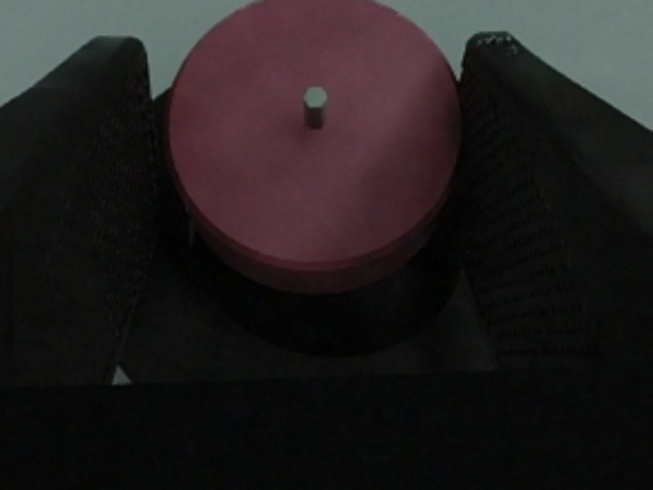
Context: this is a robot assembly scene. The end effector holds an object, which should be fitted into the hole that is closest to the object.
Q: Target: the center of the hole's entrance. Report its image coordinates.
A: (329, 227)
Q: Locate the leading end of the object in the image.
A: (316, 158)
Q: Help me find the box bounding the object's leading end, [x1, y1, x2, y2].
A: [178, 36, 453, 295]
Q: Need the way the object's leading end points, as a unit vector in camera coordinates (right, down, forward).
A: [-0.02, 0.38, 0.93]
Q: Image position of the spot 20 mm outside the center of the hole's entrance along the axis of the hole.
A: (349, 140)
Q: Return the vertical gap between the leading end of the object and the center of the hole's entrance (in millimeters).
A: 8.9 mm
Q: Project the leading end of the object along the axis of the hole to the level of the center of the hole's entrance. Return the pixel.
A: (309, 195)
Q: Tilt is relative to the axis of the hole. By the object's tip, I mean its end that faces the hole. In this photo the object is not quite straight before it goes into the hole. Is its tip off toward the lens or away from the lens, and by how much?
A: Away from the lens, 16°
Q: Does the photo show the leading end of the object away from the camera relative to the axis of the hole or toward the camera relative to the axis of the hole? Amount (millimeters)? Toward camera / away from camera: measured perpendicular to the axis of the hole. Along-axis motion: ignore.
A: away, 4.4 mm
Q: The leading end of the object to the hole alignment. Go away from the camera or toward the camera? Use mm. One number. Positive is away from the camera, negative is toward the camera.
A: -4.4
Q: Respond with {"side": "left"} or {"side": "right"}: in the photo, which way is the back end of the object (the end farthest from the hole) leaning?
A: {"side": "left"}
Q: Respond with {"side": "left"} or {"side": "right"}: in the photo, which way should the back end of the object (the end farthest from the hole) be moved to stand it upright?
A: {"side": "right"}
